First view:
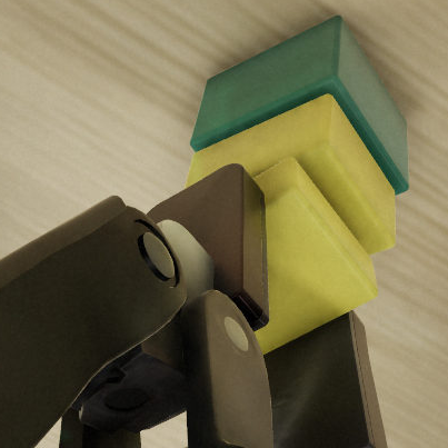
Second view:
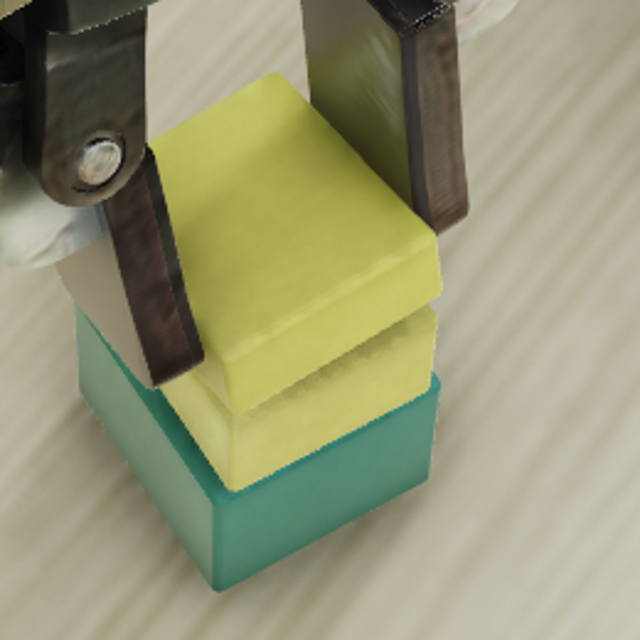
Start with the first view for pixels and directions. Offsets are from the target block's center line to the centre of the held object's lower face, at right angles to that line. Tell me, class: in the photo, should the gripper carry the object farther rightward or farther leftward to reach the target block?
It should carry it farther rightward.
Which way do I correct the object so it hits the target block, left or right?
right
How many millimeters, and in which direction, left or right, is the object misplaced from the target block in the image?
5 mm, left
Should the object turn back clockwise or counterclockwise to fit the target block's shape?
clockwise
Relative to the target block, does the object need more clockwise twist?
Yes.
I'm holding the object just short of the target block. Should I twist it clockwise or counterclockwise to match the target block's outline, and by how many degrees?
Clockwise, 2 degrees.
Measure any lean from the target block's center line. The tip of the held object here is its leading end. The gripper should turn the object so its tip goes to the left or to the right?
So the tip goes to the right.
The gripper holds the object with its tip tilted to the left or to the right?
The tip is tilted to the left.
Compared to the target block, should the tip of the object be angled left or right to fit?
Right.
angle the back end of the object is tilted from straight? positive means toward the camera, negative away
+8°
